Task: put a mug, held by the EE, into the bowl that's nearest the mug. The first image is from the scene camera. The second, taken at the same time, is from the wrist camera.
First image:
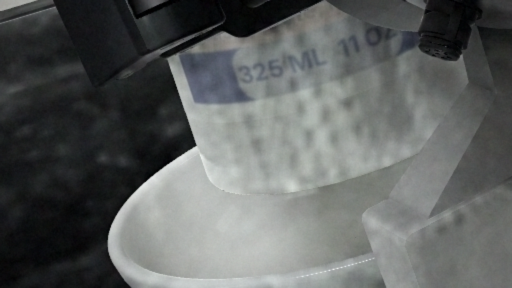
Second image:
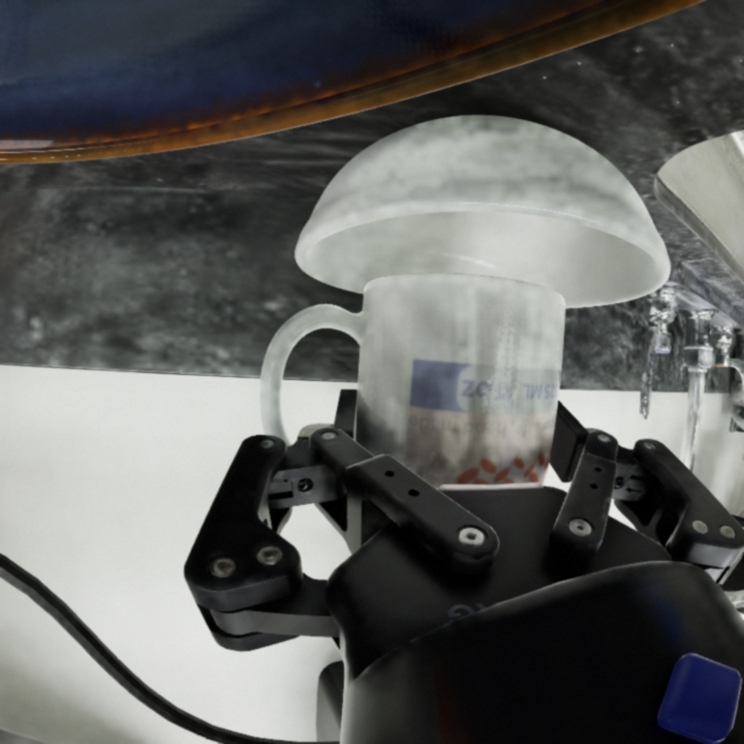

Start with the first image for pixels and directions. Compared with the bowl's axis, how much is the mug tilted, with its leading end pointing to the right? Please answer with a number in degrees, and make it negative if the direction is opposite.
0
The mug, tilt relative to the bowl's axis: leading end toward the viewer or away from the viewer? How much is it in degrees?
2 degrees toward
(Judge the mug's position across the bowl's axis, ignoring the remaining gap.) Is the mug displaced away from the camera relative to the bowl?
Yes
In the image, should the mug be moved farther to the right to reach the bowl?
No
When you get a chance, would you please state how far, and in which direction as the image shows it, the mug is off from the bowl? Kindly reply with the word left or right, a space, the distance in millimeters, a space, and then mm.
right 2 mm
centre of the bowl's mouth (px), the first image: (349, 161)
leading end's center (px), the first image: (347, 135)
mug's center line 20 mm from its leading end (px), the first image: (326, 69)
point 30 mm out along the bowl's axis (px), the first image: (317, 62)
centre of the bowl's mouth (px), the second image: (482, 280)
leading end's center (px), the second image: (464, 293)
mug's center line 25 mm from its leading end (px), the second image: (461, 354)
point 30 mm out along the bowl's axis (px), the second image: (479, 357)
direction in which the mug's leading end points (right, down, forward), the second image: [0.07, -1.00, -0.07]
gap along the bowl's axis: 4 mm
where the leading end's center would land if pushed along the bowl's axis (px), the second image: (465, 283)
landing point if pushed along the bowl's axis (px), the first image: (351, 148)
